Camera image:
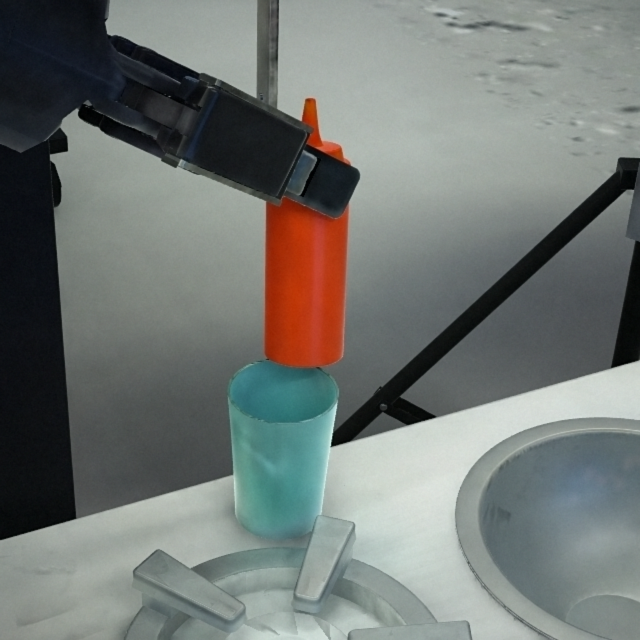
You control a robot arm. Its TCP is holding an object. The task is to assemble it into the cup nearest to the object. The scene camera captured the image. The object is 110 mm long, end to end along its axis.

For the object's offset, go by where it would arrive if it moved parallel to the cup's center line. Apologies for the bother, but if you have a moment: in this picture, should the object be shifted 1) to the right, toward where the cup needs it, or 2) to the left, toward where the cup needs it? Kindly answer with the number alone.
2

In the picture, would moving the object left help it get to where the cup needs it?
Yes

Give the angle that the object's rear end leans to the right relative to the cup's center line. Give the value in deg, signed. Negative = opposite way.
-1

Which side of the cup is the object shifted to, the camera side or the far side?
The far side, 16.7 mm.

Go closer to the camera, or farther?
Closer.

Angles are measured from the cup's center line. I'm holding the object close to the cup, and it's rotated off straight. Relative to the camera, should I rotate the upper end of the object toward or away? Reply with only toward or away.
toward

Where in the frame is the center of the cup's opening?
(283, 390)

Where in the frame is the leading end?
(303, 354)

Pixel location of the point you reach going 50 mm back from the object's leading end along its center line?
(306, 242)

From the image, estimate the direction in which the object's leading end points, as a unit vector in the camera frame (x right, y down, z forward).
[-0.03, 0.95, 0.31]

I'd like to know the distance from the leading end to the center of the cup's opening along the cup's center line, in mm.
7.0 mm

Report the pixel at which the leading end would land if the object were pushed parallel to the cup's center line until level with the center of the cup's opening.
(303, 368)

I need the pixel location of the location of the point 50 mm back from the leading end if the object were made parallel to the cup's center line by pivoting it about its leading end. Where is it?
(308, 255)
